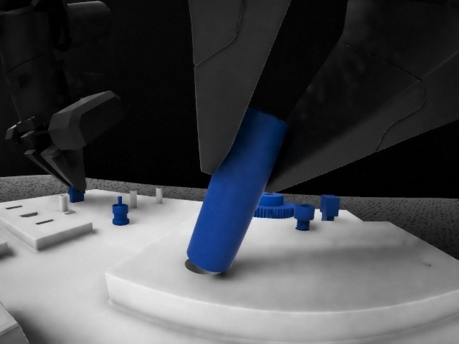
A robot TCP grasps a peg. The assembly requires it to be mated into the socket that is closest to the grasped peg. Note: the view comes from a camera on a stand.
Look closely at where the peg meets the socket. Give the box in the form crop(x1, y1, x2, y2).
crop(100, 80, 350, 330)
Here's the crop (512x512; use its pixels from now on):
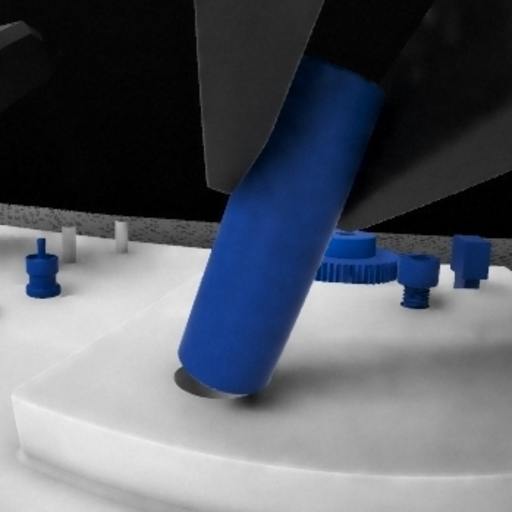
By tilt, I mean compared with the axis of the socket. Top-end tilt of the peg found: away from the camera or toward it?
The top end is tilted 9° toward the camera.
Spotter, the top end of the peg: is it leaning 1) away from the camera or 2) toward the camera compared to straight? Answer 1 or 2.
2
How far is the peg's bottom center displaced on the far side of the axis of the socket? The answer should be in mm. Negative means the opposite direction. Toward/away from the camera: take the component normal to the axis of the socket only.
-8.4
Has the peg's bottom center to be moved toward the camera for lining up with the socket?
No
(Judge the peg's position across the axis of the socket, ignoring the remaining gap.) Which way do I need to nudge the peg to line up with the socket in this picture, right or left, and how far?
Left, 0.7 mm
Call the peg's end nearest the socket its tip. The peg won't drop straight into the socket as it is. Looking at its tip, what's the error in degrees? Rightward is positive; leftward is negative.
-17°
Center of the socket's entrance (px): [219, 376]
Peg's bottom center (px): [223, 365]
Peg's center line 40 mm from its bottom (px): [311, 133]
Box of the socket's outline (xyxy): [174, 358, 263, 398]
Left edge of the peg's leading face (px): [177, 352]
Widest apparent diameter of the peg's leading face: 96 px
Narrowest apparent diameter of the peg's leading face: 51 px
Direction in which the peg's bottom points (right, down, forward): [-0.34, 0.93, 0.16]
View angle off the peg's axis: 57°
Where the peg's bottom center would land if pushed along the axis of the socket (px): [223, 398]
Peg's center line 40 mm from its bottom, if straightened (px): [231, 118]
